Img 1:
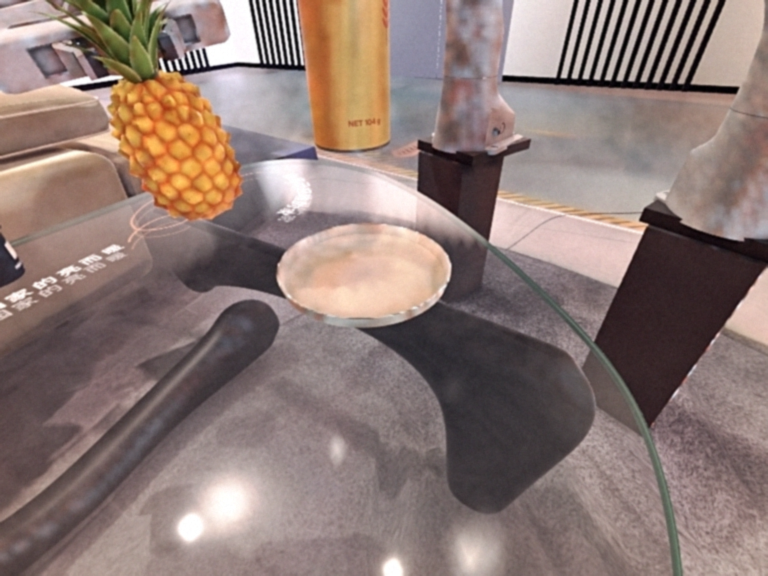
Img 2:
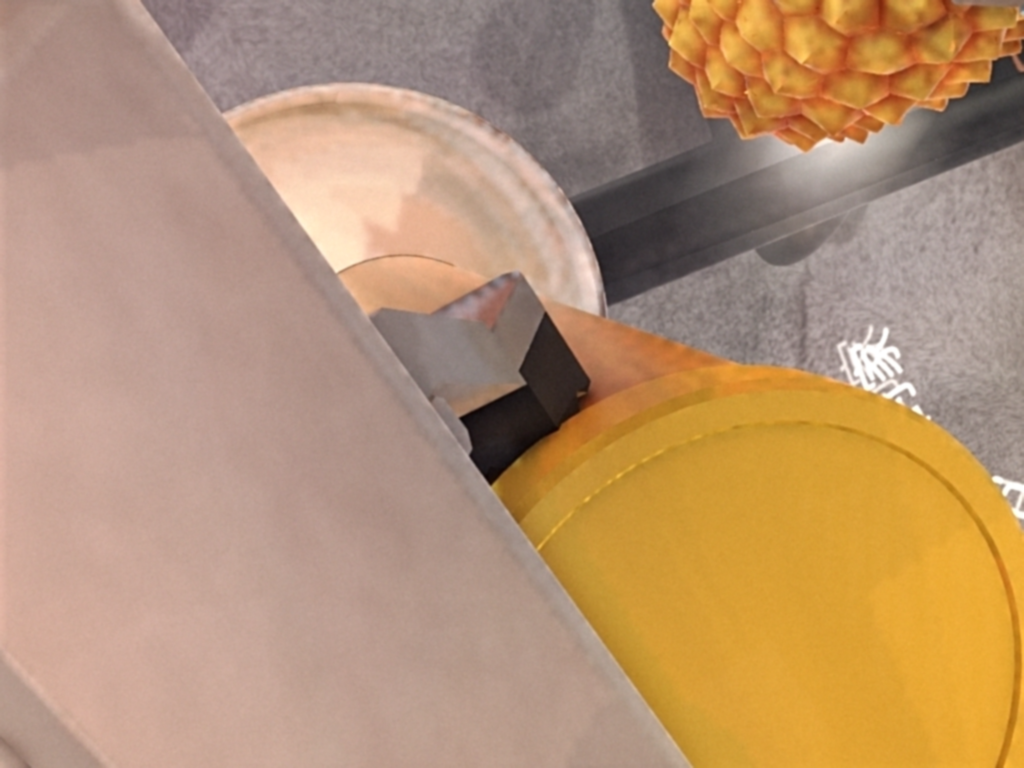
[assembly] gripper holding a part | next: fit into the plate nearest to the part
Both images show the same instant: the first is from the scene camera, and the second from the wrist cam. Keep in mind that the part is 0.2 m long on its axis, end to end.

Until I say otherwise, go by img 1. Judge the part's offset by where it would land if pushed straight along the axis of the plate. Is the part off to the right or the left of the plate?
It's off to the left.
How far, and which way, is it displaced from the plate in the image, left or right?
4 mm left
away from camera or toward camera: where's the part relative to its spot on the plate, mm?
toward camera, 14 mm
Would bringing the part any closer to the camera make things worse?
Yes
